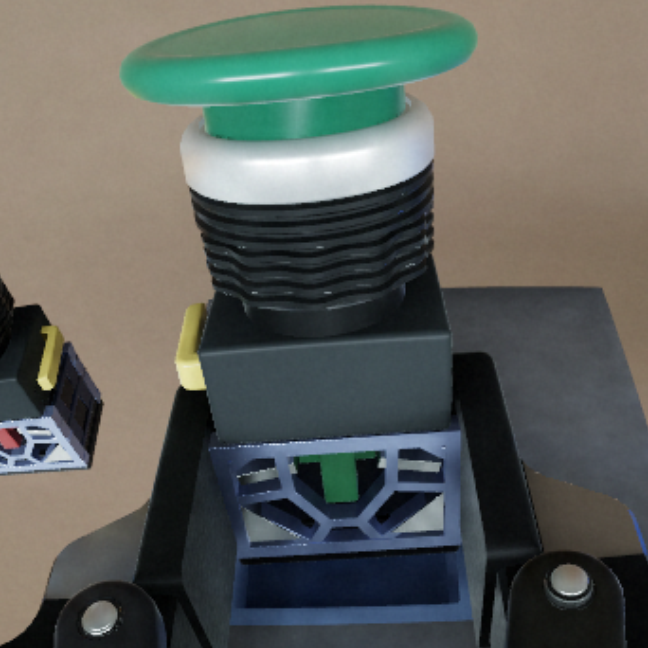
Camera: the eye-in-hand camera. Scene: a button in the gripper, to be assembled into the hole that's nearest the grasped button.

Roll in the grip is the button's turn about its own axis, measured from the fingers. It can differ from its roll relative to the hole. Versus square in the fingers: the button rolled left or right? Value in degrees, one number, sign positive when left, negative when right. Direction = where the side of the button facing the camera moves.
0
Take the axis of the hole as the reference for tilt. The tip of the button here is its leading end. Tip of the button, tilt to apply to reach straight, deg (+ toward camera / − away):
-11°
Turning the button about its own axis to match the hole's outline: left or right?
left
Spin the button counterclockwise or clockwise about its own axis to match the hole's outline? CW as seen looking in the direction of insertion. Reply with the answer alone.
clockwise
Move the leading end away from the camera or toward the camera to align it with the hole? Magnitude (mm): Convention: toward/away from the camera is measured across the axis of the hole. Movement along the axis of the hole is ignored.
0 mm
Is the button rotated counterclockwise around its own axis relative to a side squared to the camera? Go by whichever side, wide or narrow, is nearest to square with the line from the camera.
no
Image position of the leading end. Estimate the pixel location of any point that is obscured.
(348, 512)
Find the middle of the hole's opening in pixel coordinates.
(336, 532)
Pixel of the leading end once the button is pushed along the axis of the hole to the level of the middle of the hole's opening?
(350, 529)
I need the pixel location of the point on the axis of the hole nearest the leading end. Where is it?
(334, 515)
